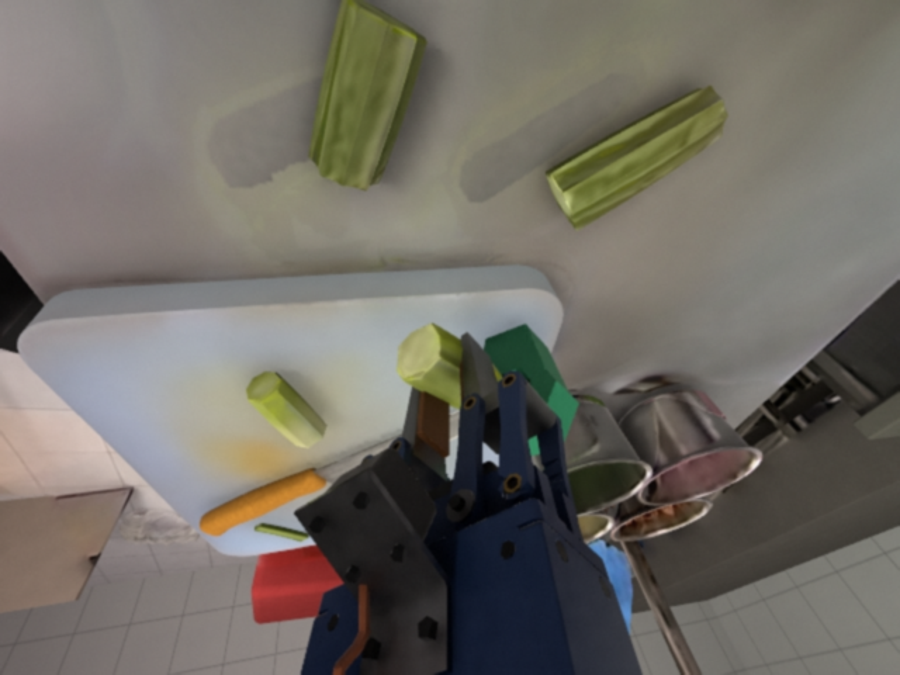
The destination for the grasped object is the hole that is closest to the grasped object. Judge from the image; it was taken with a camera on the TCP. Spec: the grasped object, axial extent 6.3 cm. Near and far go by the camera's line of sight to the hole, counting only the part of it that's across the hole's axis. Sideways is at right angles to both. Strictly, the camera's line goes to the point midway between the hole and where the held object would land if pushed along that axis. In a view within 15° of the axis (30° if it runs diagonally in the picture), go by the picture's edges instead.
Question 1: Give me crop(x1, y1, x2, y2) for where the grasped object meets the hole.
crop(400, 320, 580, 500)
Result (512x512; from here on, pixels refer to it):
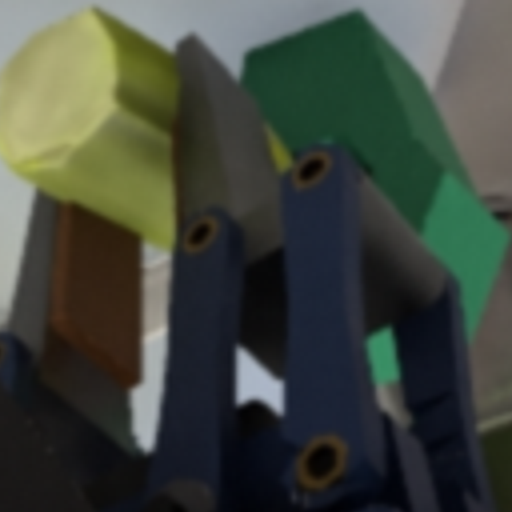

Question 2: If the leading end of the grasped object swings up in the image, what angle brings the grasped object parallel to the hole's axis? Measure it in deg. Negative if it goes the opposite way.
-3

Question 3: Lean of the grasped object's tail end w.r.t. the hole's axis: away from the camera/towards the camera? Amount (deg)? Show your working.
Leading end at (238, 199)
50 mm back along its center line: (98, 112)
If it were straight, that would be at (90, 89)
The difference has a component of 18.4 px towards the camera
At about 3.55 px/mm, that's 18.4 / 3.55 = 5.2 mm
Its tail end leans asin(5.2 / 50) = 6° that way, so its leading end points away from the camera
Answer: 6° towards

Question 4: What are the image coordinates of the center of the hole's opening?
(310, 210)

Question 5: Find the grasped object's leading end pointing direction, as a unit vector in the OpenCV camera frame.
[0.56, 0.41, 0.72]

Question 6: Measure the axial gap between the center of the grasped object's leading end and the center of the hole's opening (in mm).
21.5

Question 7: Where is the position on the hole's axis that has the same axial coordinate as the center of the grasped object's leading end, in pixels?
(259, 170)

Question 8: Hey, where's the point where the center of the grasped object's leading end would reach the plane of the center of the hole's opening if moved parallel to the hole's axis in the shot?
(290, 237)
